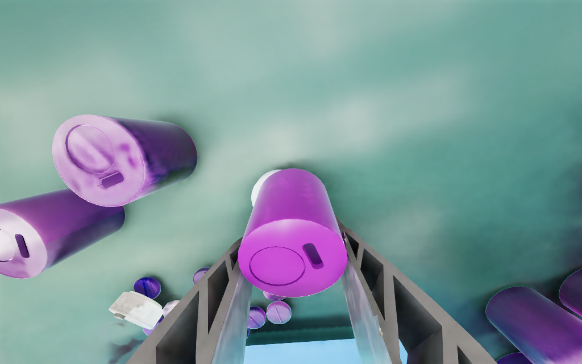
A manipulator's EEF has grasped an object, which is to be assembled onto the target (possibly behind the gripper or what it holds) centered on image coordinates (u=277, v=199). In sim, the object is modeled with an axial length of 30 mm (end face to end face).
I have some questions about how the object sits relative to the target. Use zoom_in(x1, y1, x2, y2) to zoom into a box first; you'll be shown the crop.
zoom_in(210, 140, 370, 300)
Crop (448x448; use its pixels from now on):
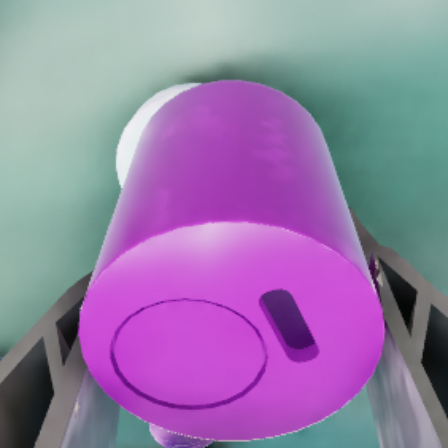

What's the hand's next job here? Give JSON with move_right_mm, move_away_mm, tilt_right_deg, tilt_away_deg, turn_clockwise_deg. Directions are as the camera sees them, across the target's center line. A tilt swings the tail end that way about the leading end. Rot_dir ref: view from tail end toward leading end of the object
{"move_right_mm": -6.0, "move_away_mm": 2.5, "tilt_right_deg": -3, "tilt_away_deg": -11, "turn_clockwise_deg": 0}
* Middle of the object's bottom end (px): (231, 169)
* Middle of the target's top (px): (190, 167)
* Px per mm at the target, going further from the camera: 6.2
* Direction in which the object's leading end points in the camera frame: [0.01, -0.43, 0.90]
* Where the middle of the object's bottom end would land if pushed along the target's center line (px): (232, 158)
